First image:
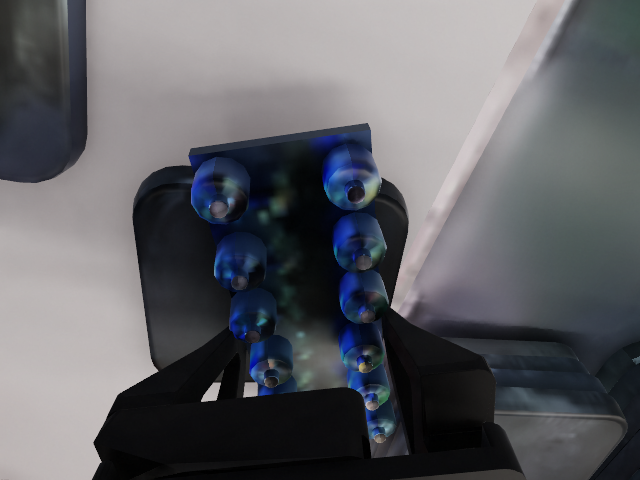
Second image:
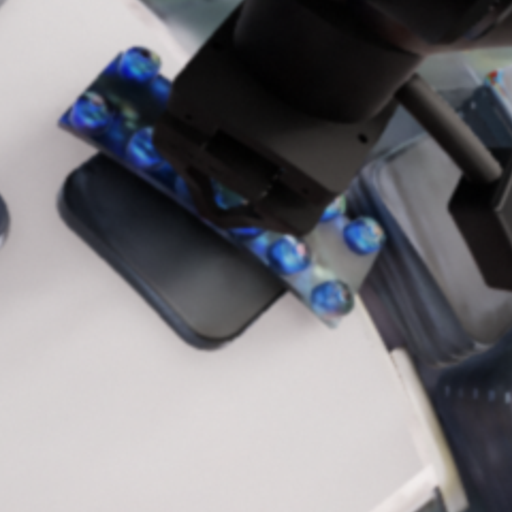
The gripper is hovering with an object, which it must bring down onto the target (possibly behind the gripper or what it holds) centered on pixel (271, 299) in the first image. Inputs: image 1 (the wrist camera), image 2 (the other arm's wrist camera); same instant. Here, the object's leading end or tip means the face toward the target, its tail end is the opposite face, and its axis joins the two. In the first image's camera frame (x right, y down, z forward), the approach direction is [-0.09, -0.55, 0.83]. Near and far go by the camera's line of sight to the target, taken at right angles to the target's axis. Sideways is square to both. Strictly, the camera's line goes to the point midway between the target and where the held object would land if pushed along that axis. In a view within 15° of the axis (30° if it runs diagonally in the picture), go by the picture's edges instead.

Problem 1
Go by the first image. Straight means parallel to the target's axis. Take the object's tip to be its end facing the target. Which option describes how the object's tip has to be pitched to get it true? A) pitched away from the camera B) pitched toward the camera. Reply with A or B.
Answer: A

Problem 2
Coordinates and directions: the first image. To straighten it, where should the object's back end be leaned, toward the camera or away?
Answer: It should be leaned toward the camera.

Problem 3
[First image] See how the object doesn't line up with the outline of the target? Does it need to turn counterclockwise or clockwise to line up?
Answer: clockwise

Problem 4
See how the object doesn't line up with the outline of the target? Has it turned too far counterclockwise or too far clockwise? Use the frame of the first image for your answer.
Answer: counterclockwise

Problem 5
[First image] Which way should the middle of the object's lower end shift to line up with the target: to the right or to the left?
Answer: left
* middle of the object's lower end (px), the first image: (309, 309)
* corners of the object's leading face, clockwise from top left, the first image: (190, 148), (367, 122), (384, 410), (273, 426)
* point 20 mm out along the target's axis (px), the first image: (272, 330)
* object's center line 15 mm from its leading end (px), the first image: (312, 334)
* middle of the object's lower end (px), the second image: (231, 182)
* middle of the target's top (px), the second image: (208, 208)
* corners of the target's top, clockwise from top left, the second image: (45, 190), (193, 86), (343, 239), (216, 358)
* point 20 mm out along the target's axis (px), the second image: (222, 193)
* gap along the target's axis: 8.9 mm
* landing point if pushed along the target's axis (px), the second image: (224, 189)
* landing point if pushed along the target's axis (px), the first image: (308, 296)
